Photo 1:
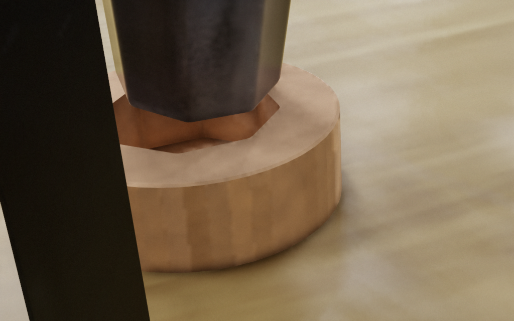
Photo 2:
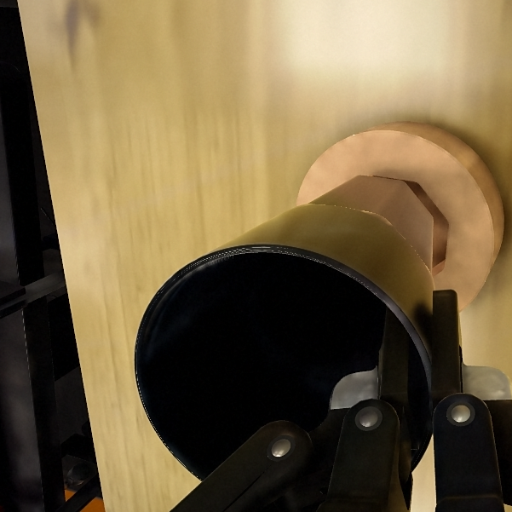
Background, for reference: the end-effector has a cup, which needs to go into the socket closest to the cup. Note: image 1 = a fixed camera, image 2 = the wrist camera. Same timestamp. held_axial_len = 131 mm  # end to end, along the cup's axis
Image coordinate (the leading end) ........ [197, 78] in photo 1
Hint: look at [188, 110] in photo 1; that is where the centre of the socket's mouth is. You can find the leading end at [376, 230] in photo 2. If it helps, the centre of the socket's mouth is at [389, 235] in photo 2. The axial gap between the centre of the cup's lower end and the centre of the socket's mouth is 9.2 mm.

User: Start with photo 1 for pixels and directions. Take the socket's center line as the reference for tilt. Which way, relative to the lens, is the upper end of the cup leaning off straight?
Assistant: Toward the lens
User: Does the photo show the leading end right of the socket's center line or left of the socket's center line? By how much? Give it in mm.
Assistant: right, 4 mm
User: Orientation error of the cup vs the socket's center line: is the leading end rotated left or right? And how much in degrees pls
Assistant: left, 3°
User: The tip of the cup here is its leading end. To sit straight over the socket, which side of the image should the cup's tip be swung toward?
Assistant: Right
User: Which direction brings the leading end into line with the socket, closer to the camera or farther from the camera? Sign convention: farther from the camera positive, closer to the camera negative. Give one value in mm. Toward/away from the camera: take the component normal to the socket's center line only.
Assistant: -4
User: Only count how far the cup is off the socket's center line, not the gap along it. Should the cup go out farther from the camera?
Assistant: No
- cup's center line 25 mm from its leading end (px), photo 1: [195, 9]
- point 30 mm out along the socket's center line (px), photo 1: [179, 23]
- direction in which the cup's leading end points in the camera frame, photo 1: [-0.01, 0.80, 0.60]
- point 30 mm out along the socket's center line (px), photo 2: [366, 257]
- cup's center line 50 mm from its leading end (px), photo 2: [351, 271]
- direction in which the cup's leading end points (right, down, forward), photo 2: [0.14, -0.32, 0.94]
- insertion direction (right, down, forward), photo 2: [0.30, -0.31, 0.90]
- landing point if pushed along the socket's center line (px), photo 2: [383, 224]
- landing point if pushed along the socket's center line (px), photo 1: [200, 103]
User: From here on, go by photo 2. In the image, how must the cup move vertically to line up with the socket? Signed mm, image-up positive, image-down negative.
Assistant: -5 mm
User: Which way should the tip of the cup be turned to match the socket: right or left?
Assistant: Right
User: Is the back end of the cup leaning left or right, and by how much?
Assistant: Right, 10°
